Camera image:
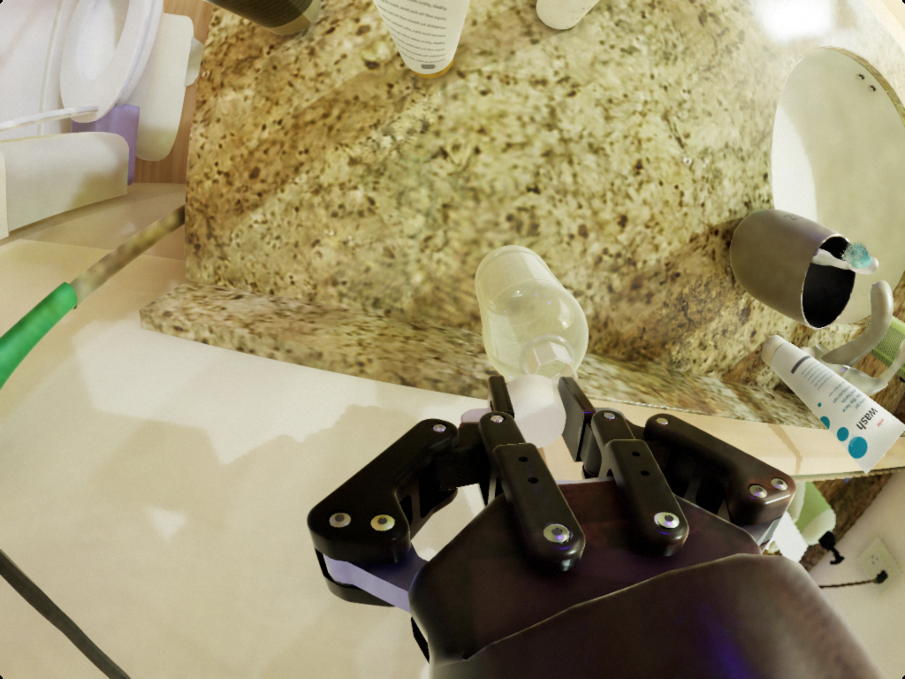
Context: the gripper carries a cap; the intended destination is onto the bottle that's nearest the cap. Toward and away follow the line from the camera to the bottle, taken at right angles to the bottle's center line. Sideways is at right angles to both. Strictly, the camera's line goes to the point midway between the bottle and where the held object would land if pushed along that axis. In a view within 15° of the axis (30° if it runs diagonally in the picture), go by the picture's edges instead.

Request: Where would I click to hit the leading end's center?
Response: [529, 400]
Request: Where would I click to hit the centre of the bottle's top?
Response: [554, 379]
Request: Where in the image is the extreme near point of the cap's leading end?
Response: [520, 376]
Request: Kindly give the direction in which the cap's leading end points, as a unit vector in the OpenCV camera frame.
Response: [0.03, -0.44, 0.90]
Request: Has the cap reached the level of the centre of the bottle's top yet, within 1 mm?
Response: no
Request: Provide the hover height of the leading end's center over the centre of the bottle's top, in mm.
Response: 4.4 mm
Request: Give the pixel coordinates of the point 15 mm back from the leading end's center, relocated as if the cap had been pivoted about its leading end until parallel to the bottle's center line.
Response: [534, 420]
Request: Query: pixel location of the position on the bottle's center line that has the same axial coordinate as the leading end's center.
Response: [556, 384]
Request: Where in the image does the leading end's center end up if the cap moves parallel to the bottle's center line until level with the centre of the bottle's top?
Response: [527, 394]
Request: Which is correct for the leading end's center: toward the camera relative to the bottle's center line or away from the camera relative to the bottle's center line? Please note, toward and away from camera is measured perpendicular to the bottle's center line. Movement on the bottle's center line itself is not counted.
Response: away
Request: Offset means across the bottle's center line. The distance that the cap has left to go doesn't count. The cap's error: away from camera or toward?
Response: Away from the camera.
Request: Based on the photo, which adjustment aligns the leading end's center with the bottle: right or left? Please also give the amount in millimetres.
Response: right, 14.1 mm
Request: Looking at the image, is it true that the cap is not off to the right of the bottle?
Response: Yes
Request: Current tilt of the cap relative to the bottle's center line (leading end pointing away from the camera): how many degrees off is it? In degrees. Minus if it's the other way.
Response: 0
